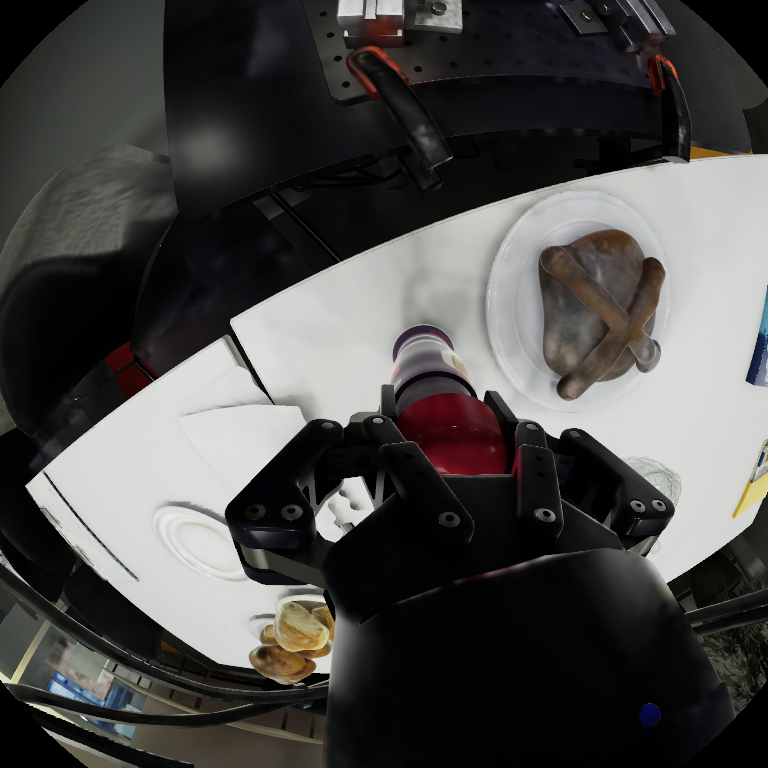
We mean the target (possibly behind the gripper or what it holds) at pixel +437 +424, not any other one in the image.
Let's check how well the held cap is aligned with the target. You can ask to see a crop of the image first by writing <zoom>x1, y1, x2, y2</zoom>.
<zoom>370, 340, 520, 490</zoom>
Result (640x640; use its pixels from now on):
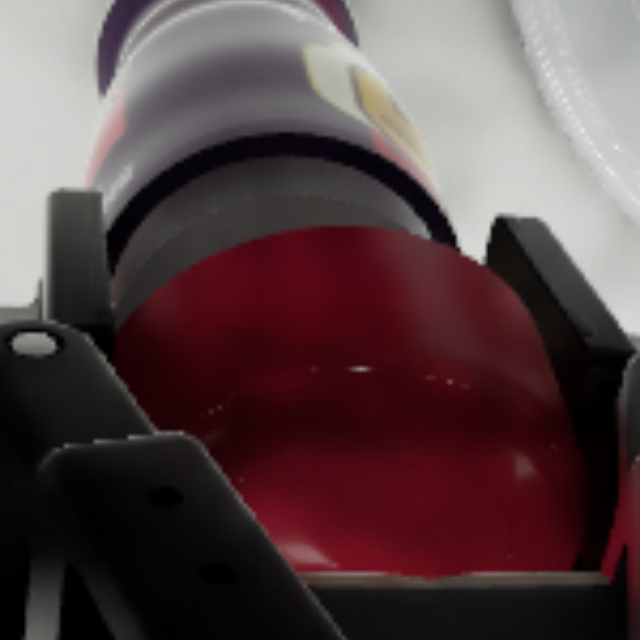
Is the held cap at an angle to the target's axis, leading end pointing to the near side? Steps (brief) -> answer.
If it were straight, the held cap would be seen about 34° from end-on
It's seen about 42° from end-on
Its tail end leans 42 - 34 = 8° to the far side, so its leading end points to the near side
=> yes
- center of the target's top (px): (287, 359)
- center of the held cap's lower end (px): (319, 419)
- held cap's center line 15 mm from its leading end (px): (337, 517)
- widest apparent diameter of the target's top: 360 px
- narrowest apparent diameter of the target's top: 304 px
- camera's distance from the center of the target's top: 16.7 cm
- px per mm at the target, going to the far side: 7.3
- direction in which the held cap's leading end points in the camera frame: [0.02, -0.53, 0.85]
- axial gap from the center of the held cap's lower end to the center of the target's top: 14.0 mm
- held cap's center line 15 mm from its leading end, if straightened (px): (336, 501)
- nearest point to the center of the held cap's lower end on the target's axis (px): (299, 425)
